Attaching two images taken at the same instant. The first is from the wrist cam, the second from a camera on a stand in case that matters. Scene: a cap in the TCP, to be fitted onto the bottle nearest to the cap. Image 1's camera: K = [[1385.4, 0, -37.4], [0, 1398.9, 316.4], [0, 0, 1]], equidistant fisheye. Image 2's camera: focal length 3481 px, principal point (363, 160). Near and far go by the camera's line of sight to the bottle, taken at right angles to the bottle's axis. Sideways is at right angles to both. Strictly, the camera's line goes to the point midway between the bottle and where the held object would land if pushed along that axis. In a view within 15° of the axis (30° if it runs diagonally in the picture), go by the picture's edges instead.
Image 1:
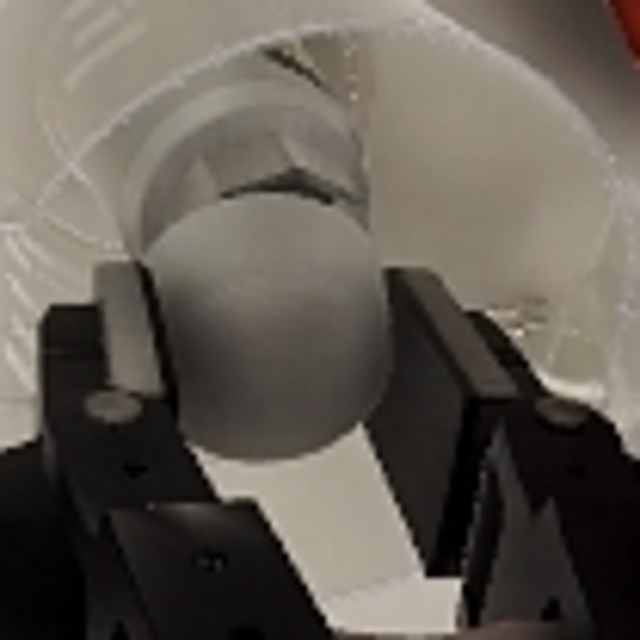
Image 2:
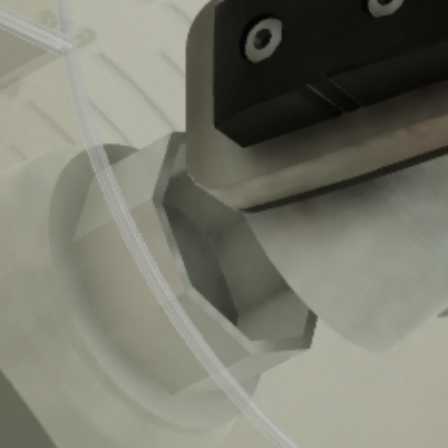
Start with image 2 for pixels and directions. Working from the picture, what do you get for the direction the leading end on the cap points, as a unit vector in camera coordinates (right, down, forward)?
[-0.79, 0.50, 0.35]

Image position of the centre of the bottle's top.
(241, 240)

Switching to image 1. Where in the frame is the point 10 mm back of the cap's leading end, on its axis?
(268, 355)

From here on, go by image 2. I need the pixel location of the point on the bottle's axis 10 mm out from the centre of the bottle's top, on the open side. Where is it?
(314, 202)

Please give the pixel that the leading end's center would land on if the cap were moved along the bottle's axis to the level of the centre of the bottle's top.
(269, 239)

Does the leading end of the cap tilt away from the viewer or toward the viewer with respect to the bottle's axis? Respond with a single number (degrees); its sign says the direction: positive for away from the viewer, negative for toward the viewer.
-11

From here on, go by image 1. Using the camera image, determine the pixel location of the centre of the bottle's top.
(281, 262)

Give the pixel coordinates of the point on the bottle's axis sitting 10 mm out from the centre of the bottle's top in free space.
(304, 303)

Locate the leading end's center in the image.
(257, 300)

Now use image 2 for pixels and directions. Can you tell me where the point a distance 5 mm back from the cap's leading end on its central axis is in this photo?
(352, 191)

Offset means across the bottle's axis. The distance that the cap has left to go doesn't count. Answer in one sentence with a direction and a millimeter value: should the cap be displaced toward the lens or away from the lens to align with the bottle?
It should be displaced 4.8 mm toward the lens.

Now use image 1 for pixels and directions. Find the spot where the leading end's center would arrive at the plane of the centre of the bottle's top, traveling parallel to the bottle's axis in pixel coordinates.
(244, 275)

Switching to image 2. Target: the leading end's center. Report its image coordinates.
(314, 215)
